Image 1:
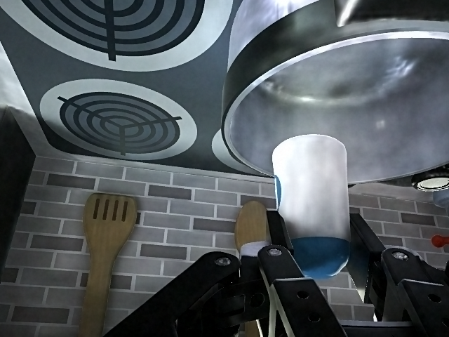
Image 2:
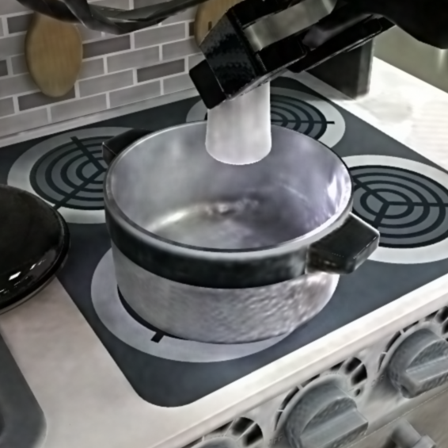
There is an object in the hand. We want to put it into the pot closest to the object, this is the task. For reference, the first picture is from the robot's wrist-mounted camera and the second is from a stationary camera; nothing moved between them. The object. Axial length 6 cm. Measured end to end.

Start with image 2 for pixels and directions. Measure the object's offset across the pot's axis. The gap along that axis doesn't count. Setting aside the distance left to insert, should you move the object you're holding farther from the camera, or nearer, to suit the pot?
Nearer

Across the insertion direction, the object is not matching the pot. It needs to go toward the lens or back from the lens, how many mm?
Toward the lens, 23.6 mm.

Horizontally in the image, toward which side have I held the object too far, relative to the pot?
The right.
